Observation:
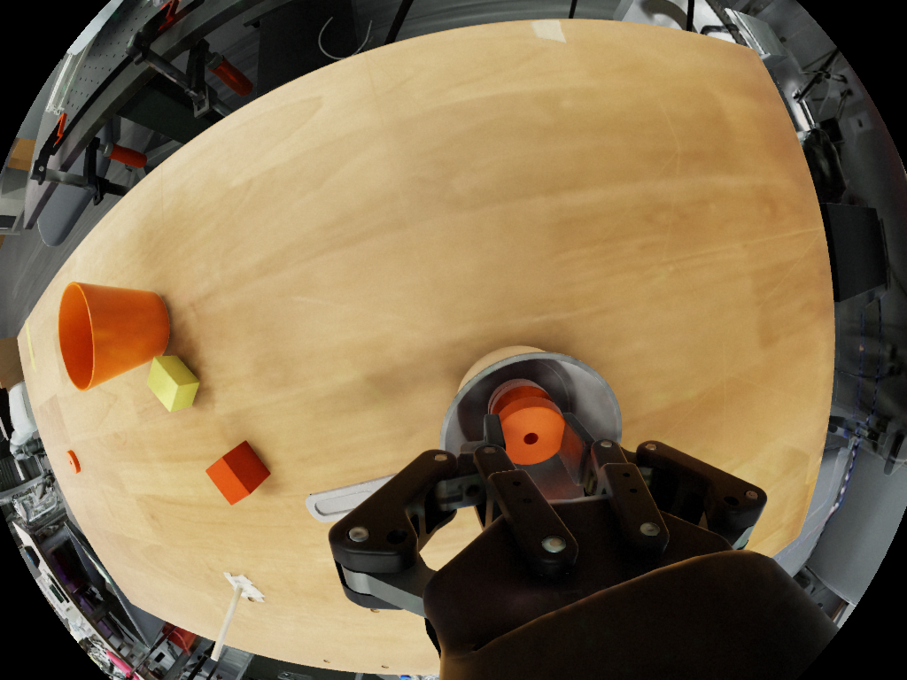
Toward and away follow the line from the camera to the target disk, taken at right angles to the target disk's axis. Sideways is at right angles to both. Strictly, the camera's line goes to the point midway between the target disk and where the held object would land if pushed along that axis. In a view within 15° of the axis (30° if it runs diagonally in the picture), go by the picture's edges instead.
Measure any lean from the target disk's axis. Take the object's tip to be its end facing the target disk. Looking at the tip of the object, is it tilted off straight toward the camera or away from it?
Toward

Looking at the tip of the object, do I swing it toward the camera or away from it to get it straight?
Away

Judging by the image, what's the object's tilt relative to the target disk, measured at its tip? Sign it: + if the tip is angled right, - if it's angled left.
6°
